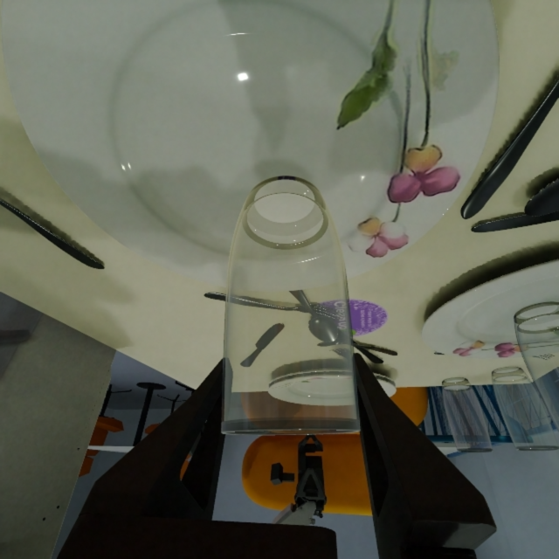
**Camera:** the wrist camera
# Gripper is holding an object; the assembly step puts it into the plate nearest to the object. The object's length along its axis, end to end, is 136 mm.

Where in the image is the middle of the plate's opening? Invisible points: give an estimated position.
(257, 191)
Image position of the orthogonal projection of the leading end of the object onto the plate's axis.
(256, 200)
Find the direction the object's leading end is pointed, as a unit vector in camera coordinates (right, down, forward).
[-0.01, -0.87, 0.49]
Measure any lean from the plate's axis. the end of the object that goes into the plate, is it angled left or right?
left
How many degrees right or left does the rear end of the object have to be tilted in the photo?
3° left.
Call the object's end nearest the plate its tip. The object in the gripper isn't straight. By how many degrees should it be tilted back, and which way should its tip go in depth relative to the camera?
4°, tip away from the camera
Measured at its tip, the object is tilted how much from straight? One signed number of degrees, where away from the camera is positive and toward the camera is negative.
-4°
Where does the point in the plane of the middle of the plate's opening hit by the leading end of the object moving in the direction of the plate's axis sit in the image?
(284, 193)
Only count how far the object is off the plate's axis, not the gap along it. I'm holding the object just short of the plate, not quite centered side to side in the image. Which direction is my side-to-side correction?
Leftward.
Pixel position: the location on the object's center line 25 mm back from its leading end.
(285, 233)
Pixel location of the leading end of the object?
(284, 203)
